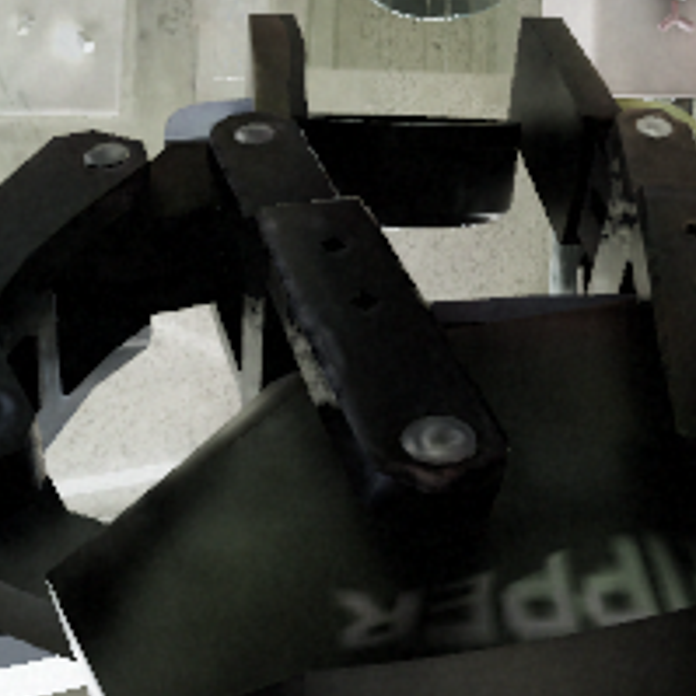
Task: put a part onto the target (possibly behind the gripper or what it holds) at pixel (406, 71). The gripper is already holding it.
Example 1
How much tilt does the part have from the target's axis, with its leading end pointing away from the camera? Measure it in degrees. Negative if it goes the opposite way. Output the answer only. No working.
2

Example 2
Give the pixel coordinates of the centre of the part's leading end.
(402, 118)

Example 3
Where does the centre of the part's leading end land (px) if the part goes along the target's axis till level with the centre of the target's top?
(404, 71)
